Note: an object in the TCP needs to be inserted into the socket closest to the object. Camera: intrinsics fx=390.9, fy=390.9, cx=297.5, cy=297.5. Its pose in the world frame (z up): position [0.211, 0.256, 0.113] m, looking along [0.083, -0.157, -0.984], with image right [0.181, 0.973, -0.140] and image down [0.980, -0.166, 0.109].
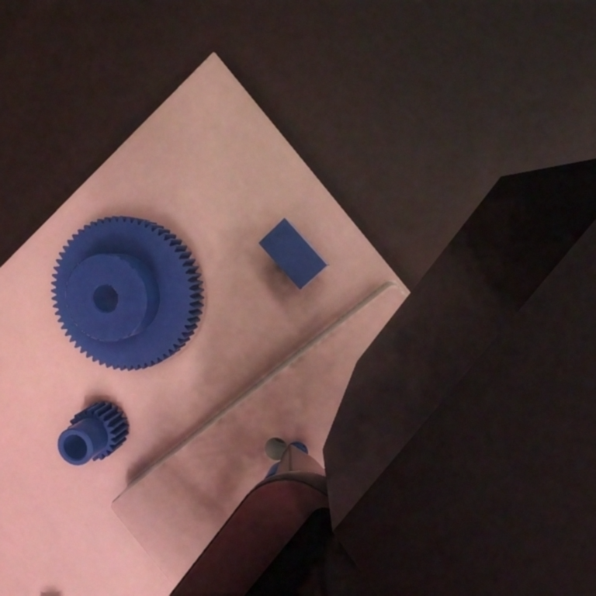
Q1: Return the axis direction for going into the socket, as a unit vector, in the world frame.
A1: [0.00, 0.00, -1.00]
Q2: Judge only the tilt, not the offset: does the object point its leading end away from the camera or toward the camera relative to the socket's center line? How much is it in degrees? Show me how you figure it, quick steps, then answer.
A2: If it were straight, the object would be seen about 29° from end-on
It's seen about 27° from end-on
Its rear end leans 29 - 27 = 2° toward the camera, so its leading end points away from the camera
So: away, 2°
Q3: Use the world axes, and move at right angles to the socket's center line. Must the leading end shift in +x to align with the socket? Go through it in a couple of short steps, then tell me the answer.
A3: Move right ≈ -8.0 mm, along [0.48, 0.88, 0.00]
Move away from the camera ≈ 3.0 mm, along [0.88, -0.48, 0.00]
x: -8.0 × 0.48 + 3.0 × 0.88 = -1.2 mm
So: no
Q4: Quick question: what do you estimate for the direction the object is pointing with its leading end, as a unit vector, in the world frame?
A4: [0.06, 0.02, -1.00]
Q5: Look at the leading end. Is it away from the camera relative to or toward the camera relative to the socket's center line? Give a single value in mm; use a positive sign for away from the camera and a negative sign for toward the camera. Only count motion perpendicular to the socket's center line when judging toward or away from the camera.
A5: -3.0
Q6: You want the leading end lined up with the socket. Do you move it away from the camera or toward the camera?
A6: away
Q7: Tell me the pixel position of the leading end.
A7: (297,451)
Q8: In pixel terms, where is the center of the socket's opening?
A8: (275,449)
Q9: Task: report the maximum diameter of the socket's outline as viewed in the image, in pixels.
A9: 23 px
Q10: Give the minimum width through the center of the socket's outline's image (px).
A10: 22 px
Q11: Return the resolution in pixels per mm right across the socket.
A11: 2.6
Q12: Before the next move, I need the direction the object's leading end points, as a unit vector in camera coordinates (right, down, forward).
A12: [0.17, -0.06, 0.98]
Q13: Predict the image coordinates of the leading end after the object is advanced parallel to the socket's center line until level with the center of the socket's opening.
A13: (297,449)
